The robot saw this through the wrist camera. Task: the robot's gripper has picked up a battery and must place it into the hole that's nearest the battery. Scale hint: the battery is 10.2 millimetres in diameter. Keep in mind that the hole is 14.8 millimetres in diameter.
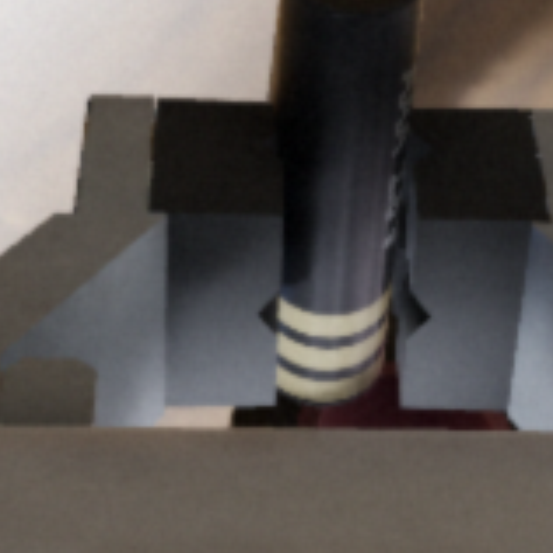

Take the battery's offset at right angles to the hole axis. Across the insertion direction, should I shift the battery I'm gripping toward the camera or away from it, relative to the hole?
I should shift it toward the camera.
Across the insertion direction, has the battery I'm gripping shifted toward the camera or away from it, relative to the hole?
It has shifted away from the camera.
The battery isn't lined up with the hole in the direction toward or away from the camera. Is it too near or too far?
Too far
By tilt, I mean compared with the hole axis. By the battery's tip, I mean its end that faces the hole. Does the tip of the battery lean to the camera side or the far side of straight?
It leans to the far side, by 10.2°.
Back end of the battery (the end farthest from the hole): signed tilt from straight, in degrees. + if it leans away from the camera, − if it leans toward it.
-10.2°
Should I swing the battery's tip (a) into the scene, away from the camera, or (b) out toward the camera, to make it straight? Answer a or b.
b
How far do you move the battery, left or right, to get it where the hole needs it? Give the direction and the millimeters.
7.9 mm right
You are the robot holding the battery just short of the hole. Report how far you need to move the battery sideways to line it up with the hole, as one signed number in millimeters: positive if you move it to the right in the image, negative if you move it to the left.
+7.9 mm
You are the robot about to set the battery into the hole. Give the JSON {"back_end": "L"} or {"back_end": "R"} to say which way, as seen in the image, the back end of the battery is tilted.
{"back_end": "L"}
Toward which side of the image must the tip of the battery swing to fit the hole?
Left
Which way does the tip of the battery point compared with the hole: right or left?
Right
